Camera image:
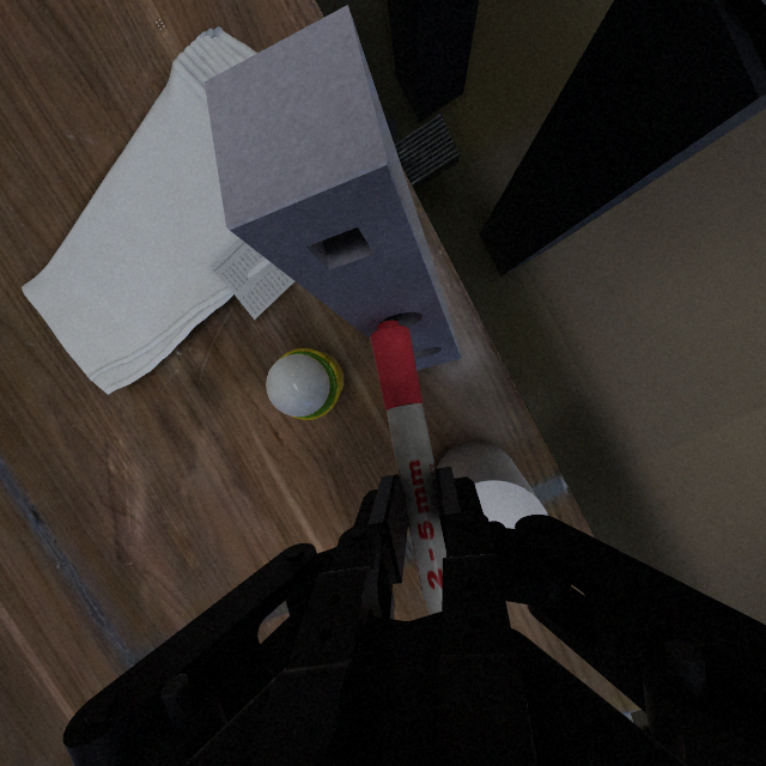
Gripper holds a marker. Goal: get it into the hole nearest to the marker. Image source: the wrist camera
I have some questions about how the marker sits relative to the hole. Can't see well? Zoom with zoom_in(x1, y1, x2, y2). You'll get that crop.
zoom_in(280, 270, 510, 500)
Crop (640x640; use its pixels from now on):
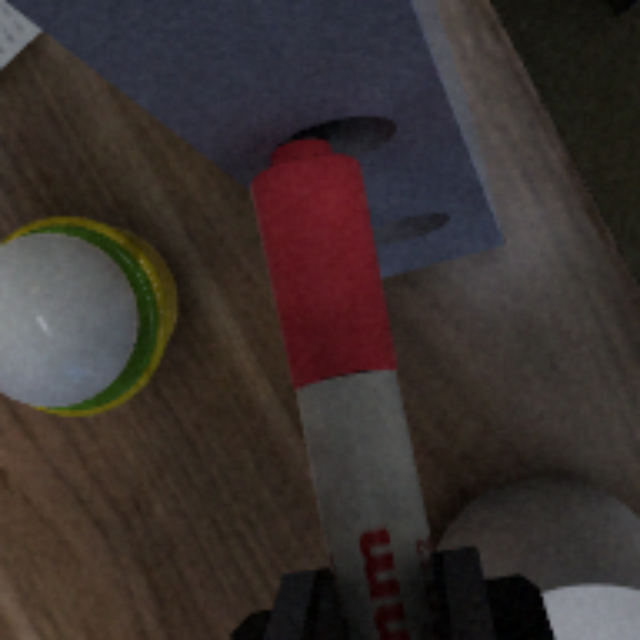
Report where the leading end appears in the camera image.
(299, 148)
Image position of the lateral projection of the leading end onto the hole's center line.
(334, 144)
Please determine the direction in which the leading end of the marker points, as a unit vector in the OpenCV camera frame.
[-0.18, -0.96, 0.20]
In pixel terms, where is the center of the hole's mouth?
(334, 143)
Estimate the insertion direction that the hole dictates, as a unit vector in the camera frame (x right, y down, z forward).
[-0.21, -0.96, 0.19]
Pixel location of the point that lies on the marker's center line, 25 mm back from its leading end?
(329, 297)
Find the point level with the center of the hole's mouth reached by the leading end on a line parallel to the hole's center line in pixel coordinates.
(299, 147)
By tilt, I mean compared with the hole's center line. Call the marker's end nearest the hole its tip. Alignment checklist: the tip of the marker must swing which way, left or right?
left
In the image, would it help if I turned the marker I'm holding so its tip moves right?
No
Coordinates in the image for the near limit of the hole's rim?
(330, 120)
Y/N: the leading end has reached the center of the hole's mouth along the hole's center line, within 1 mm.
yes
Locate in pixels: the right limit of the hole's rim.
(396, 127)
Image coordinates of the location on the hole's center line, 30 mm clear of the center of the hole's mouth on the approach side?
(376, 320)
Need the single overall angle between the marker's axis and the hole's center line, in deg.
2
